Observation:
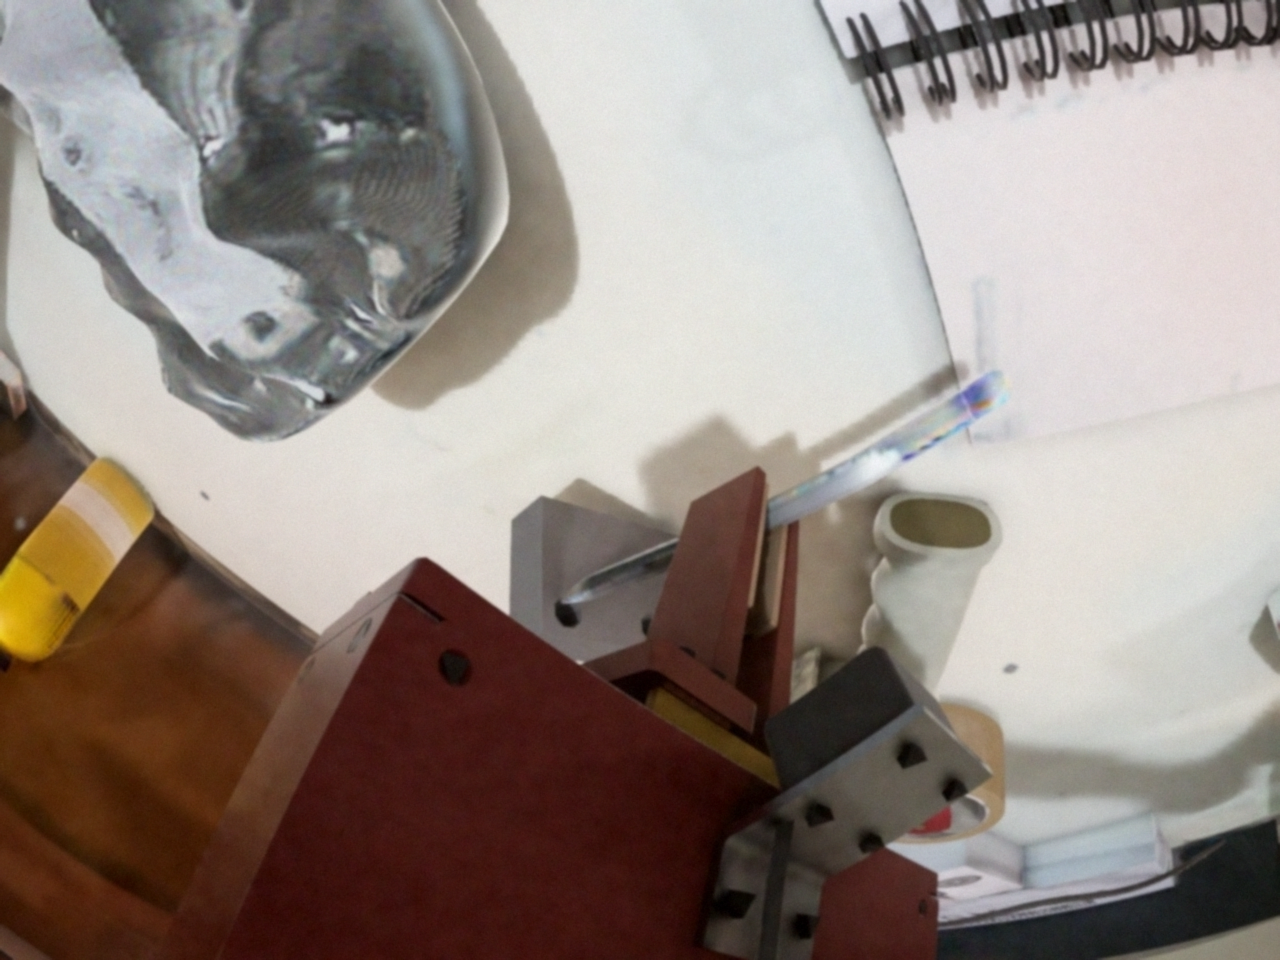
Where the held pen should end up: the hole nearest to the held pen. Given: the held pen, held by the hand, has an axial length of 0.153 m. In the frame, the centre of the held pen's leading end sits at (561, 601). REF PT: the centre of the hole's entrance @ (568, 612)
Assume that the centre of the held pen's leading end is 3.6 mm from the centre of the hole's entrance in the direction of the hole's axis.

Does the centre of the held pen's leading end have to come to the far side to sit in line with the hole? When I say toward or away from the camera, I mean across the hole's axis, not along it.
yes
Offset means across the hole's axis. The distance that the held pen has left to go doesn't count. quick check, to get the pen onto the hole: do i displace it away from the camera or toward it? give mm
away from the camera, 2.8 mm
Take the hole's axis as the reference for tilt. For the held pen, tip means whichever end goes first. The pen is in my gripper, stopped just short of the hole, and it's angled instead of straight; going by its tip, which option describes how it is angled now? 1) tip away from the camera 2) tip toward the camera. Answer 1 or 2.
2
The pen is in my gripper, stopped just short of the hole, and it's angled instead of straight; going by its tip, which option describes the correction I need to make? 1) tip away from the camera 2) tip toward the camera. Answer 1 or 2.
1
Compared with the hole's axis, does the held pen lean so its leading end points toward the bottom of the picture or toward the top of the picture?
up
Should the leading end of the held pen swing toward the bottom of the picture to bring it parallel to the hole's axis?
yes
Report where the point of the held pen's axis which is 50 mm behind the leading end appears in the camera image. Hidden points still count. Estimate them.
(667, 552)
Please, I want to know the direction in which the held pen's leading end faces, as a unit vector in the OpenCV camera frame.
[-0.68, 0.40, 0.61]
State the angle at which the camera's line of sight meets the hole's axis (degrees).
37.6 deg
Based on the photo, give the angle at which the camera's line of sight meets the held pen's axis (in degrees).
41.1 deg
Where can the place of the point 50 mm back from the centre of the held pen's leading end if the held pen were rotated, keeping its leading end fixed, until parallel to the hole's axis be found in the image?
(656, 546)
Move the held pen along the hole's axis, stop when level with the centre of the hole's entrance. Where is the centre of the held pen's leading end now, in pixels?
(556, 604)
